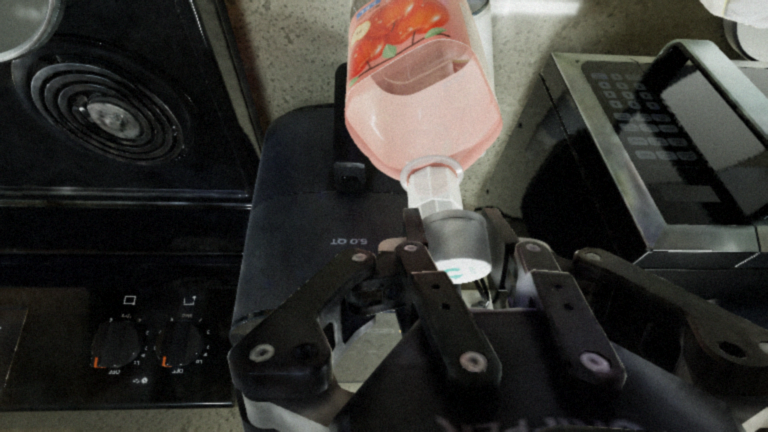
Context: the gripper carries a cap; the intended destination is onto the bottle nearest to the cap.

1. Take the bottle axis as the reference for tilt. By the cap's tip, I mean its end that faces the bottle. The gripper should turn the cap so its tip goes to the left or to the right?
So the tip goes to the left.
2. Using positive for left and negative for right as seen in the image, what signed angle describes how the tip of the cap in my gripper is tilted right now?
-2°
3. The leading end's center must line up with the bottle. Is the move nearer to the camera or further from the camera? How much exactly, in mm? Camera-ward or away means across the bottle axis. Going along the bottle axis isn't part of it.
2.4 mm further
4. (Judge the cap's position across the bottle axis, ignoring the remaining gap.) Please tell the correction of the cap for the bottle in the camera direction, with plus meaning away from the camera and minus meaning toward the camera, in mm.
+2.4 mm
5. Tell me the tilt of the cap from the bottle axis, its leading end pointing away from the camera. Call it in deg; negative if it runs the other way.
-4
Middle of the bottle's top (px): (435, 213)
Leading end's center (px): (451, 225)
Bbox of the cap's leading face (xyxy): [417, 208, 485, 240]
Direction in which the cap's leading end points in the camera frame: [-0.01, -0.86, 0.50]
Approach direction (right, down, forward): [-0.02, -0.83, 0.56]
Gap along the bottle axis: 9.6 mm
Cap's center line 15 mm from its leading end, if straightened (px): (455, 254)
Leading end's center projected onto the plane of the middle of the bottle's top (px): (448, 209)
